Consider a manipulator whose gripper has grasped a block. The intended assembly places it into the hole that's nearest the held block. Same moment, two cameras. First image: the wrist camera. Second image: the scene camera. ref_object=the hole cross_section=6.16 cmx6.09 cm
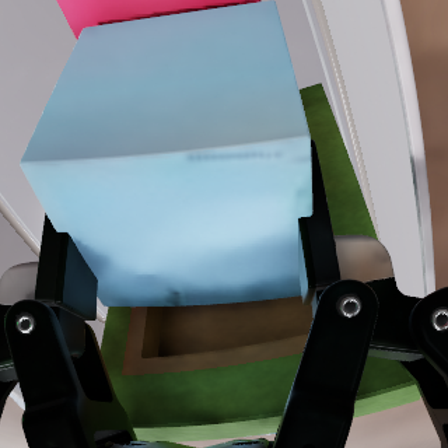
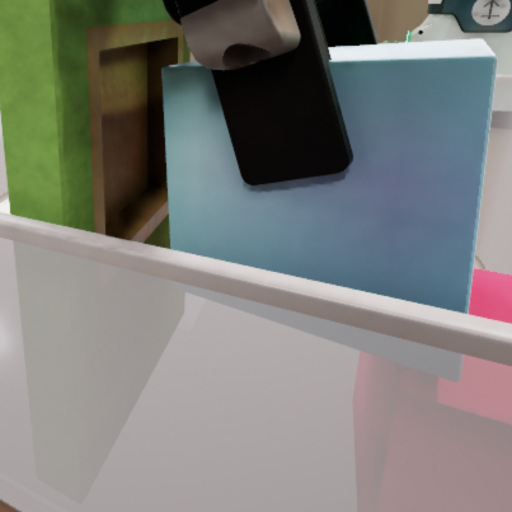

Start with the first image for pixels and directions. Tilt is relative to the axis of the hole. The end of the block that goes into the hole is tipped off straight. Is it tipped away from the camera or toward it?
away
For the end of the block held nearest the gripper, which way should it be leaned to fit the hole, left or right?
left
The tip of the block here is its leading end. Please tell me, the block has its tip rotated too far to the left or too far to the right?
Too far to the left.
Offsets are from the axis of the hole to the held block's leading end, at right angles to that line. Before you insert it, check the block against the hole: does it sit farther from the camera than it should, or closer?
Farther
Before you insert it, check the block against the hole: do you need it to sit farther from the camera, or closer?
Closer
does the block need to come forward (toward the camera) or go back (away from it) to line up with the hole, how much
forward, 4.3 mm
